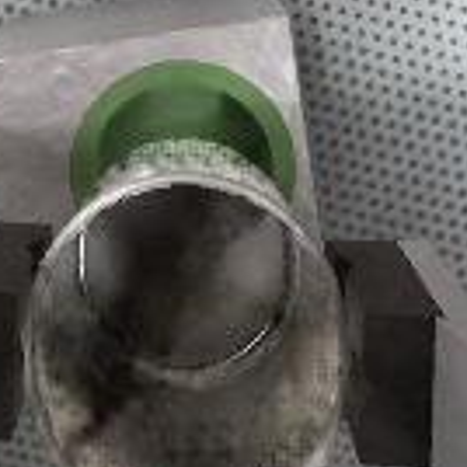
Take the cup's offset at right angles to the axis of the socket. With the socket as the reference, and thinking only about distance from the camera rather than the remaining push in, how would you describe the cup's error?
Closer to the camera than the target
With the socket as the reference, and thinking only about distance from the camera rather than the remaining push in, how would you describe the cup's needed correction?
Further from the camera
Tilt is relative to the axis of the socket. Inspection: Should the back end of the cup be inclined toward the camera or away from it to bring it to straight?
The back end should be inclined 12° away from the camera.
